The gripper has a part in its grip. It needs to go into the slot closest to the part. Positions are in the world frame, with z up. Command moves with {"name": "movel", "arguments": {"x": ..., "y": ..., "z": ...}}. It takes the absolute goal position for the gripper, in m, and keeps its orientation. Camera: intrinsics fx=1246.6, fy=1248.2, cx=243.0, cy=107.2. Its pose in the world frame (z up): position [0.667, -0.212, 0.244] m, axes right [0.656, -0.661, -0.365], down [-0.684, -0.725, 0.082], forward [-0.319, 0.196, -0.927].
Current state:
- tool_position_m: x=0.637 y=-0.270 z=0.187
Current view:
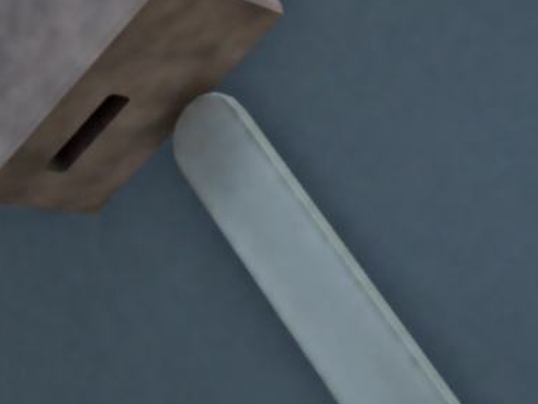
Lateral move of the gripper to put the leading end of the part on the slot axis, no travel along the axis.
{"name": "movel", "arguments": {"x": 0.632, "y": -0.268, "z": 0.192}}
